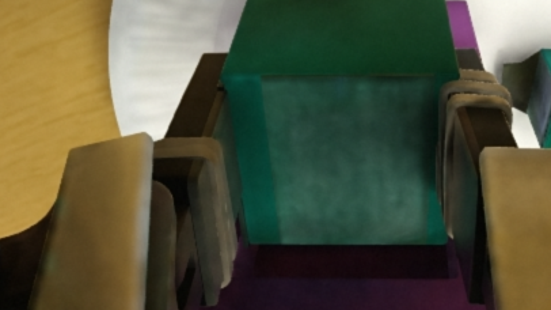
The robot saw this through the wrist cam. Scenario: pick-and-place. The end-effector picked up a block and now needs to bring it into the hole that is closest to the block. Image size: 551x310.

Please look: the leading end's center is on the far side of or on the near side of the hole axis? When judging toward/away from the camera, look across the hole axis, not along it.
Far side
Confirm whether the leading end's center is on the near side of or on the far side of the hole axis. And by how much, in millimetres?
Far side, 2 mm
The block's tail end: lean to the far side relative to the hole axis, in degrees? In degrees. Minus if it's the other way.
-4
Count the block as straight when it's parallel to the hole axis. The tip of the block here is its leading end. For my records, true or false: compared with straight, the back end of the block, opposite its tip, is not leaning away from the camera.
True
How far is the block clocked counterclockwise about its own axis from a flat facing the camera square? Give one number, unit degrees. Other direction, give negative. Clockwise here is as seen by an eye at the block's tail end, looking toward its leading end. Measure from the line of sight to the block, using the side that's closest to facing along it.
-3
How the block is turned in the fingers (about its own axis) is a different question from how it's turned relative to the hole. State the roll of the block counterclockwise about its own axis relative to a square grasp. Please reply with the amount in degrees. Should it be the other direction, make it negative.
-2
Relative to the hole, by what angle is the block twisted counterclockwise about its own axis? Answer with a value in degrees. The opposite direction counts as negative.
+1
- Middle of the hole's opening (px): (347, 216)
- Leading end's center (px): (347, 194)
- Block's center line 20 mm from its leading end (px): (344, 116)
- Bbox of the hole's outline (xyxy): [228, 163, 460, 282]
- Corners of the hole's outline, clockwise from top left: (258, 163), (446, 166), (460, 282), (228, 276)
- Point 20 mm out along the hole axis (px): (344, 135)
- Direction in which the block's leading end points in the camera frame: [0.03, 0.85, 0.52]
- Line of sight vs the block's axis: 44 degrees
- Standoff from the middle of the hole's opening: 4 mm
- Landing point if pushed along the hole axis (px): (348, 208)
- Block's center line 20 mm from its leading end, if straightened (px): (344, 112)
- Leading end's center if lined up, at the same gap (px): (347, 202)
